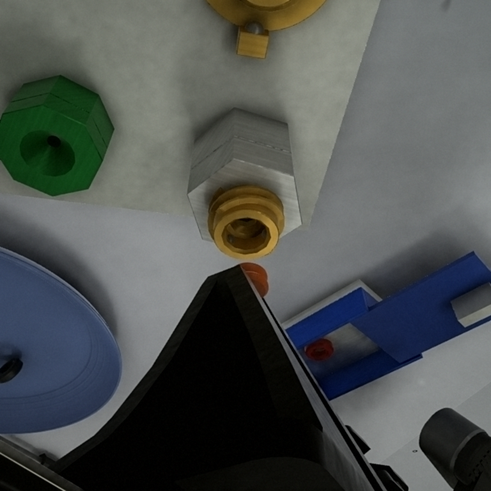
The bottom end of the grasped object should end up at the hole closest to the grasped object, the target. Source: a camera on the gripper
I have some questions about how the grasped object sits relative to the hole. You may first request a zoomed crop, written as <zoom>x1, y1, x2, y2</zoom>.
<zoom>190, 180, 320, 310</zoom>
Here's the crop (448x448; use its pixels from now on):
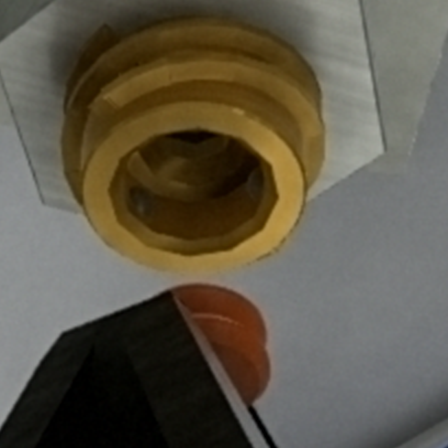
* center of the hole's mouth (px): (193, 193)
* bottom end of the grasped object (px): (195, 326)
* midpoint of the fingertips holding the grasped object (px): (178, 365)
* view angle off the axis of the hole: 41°
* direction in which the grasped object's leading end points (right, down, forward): [-0.05, -0.65, 0.76]
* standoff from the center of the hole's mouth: 11 mm
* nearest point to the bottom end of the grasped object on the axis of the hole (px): (194, 283)
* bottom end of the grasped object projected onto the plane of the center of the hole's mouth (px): (194, 235)

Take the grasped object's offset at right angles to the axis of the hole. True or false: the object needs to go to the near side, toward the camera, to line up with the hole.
True

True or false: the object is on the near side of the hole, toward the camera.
False

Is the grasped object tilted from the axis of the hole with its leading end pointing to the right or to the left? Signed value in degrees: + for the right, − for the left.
-3

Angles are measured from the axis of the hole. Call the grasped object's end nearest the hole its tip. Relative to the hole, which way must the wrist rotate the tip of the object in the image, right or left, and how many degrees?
Right, 3 degrees
